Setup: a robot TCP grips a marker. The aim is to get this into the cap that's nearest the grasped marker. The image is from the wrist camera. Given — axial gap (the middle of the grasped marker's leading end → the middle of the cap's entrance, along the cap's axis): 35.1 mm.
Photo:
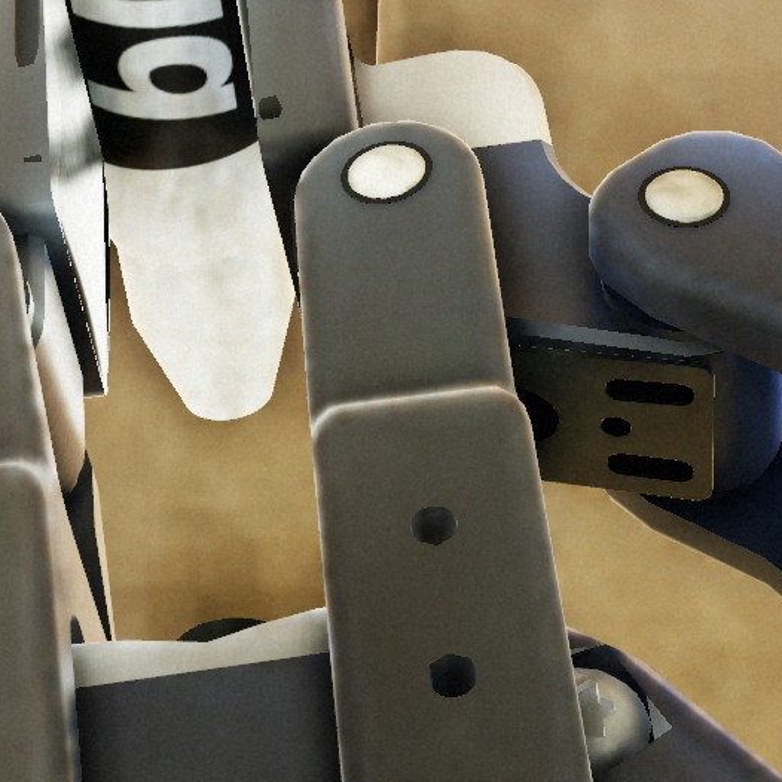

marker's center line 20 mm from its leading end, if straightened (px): (238, 197)
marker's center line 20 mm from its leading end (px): (195, 203)
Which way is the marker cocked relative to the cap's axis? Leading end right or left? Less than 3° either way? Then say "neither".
right
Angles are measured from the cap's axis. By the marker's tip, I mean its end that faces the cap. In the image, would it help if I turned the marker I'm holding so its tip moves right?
No
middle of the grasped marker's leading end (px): (228, 392)
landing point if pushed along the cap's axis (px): (214, 684)
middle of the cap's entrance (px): (240, 667)
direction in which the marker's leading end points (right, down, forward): [0.15, 0.79, 0.59]
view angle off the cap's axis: 48°
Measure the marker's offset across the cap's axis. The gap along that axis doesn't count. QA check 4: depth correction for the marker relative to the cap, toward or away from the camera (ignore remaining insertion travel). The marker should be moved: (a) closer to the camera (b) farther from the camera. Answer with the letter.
b
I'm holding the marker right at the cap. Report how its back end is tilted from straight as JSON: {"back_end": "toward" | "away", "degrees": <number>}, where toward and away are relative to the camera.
{"back_end": "toward", "degrees": 2}
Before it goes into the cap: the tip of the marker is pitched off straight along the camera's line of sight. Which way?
Away from the lens
